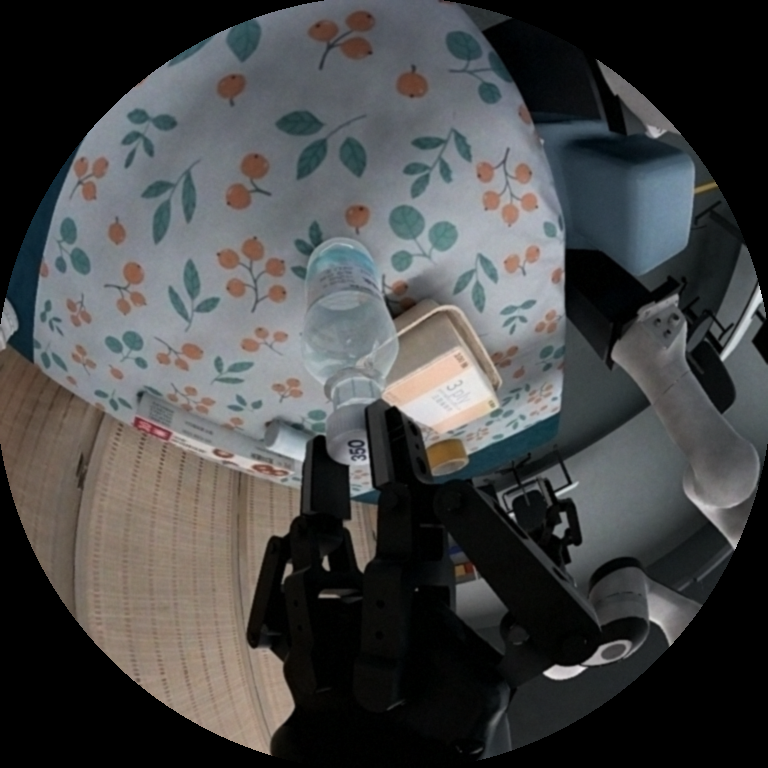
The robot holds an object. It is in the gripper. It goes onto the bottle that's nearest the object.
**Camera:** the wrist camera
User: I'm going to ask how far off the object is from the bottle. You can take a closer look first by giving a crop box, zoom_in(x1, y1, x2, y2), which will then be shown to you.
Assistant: zoom_in(320, 370, 420, 470)
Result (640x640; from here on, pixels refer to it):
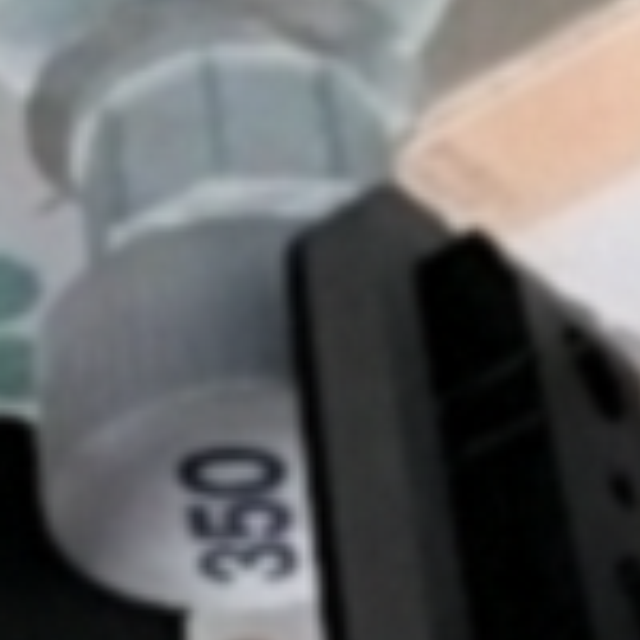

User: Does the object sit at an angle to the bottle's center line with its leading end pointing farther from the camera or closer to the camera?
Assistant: Farther
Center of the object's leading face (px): (236, 346)
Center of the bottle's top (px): (249, 269)
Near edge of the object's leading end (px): (216, 214)
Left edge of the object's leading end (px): (38, 372)
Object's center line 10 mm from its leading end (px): (252, 459)
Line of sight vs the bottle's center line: 57°
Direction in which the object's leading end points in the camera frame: [-0.17, -0.69, 0.70]
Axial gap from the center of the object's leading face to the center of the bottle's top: 6 mm
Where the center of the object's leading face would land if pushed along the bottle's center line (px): (226, 274)
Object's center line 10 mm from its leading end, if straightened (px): (254, 467)
